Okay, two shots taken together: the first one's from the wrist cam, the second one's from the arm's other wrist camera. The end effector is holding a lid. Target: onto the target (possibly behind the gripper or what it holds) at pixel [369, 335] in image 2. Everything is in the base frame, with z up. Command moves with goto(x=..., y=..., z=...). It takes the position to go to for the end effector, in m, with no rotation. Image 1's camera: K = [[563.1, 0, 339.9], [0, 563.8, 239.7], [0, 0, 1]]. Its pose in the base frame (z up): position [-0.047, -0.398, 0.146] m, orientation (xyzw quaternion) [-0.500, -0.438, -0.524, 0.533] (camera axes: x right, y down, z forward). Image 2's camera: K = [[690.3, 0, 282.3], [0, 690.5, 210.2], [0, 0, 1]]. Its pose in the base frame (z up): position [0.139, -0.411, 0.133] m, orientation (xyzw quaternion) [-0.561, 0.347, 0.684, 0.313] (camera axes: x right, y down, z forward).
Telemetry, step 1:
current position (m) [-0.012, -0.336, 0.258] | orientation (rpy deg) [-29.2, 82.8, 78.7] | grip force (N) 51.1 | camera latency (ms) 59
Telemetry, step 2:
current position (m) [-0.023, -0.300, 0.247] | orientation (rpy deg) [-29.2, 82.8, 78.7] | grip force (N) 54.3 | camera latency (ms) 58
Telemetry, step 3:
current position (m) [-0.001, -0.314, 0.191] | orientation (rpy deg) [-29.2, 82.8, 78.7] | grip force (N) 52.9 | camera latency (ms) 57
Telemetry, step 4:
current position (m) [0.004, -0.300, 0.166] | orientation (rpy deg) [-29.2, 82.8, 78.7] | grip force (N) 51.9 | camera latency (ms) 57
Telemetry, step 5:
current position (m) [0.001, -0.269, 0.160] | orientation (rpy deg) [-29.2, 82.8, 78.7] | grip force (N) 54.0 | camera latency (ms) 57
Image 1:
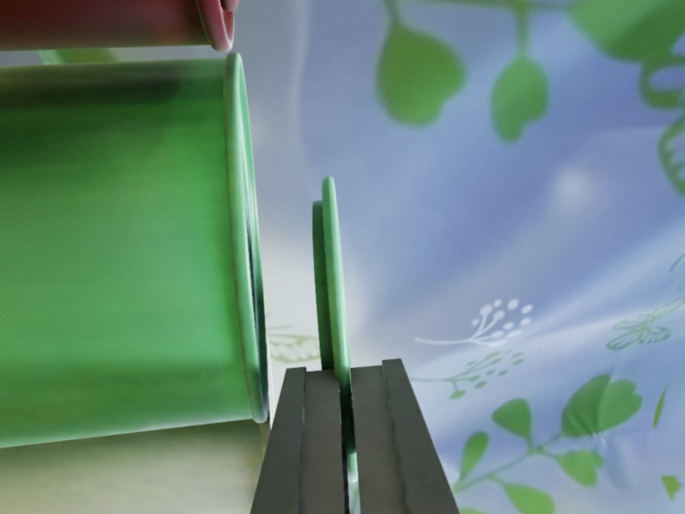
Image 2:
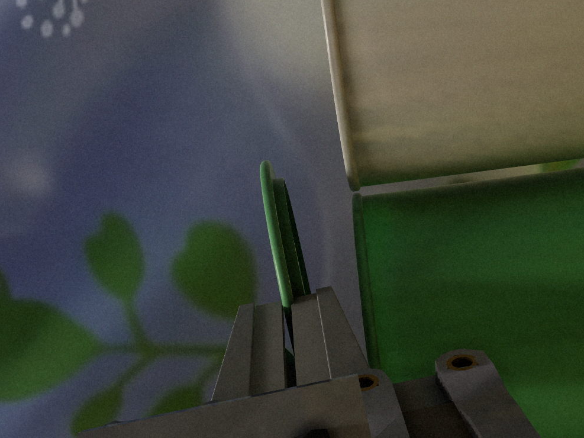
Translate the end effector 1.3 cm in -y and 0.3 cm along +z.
goto(x=0.001, y=-0.282, z=0.163)

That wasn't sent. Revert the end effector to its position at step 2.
goto(x=-0.023, y=-0.300, z=0.247)
